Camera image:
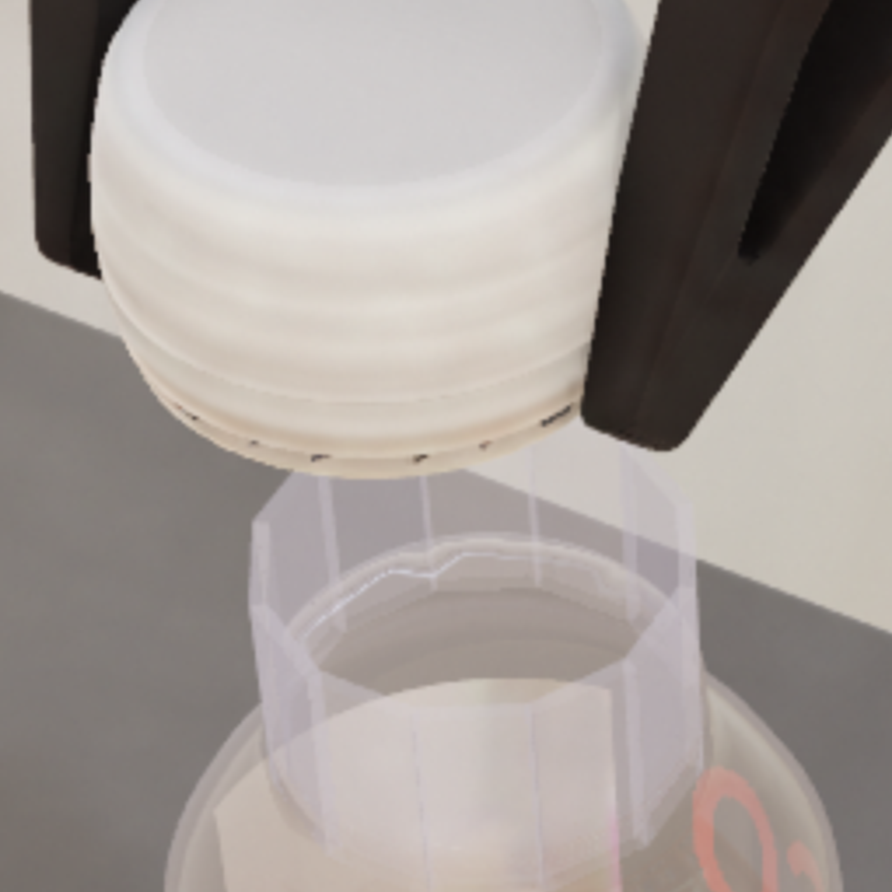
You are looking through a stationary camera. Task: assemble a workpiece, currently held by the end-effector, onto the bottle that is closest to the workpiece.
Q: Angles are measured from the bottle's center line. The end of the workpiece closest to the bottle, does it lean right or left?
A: It leans left.
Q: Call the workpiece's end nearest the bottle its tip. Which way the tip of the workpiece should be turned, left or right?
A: It should be turned to the right.
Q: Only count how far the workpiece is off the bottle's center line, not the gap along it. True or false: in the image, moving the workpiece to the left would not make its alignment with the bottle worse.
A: False
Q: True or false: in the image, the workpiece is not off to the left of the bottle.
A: False
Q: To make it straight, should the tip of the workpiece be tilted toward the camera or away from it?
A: The tip should be tilted 4.5° away from the camera.
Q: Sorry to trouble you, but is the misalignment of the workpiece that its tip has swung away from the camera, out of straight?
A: No
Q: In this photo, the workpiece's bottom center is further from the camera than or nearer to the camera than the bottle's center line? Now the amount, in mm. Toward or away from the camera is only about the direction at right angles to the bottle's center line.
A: 4.3 mm nearer
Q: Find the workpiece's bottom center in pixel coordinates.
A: [385, 314]
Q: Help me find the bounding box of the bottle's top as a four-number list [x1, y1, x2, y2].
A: [249, 397, 696, 720]
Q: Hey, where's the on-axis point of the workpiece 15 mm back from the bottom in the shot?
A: [376, 153]
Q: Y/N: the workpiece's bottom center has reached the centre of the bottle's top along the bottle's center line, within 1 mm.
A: No
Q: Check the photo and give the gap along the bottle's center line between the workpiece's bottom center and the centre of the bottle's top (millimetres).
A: 31.1
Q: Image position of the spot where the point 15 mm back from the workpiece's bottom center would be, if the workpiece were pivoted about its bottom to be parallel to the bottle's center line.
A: [370, 164]
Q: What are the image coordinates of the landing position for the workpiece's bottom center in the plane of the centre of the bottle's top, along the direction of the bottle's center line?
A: [413, 598]
